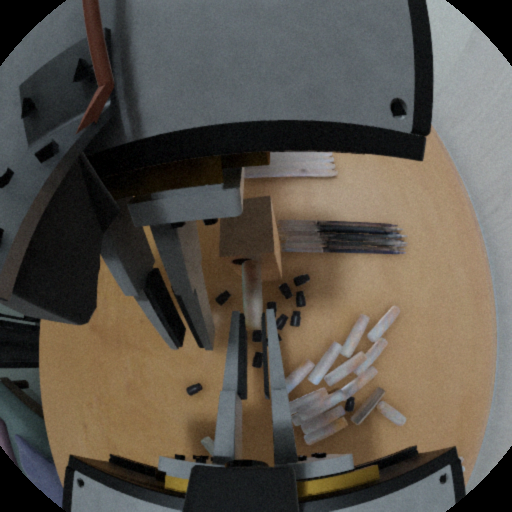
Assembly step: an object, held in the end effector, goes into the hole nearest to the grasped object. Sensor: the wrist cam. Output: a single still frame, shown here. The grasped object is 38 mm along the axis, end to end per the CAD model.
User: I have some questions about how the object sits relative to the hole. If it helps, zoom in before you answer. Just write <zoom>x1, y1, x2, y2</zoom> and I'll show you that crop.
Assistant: <zoom>210, 220, 310, 320</zoom>
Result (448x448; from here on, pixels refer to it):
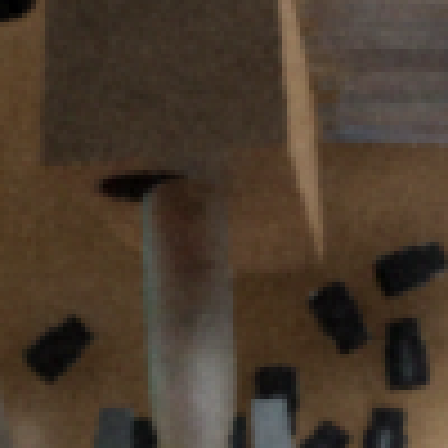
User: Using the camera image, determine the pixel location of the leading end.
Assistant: [184, 187]
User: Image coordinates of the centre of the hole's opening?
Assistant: [145, 187]
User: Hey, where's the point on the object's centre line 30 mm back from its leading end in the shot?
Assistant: [193, 427]
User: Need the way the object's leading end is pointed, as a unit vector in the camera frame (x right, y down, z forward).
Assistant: [-0.04, -0.96, 0.29]
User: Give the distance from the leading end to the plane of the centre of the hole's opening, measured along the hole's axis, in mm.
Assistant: 1.0 mm
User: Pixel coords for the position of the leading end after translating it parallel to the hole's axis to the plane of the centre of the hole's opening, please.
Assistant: [184, 180]
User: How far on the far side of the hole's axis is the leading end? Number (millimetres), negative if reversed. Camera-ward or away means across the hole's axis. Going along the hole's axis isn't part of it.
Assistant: -2.8
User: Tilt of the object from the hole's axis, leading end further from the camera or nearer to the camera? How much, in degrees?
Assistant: Nearer, 1 degree
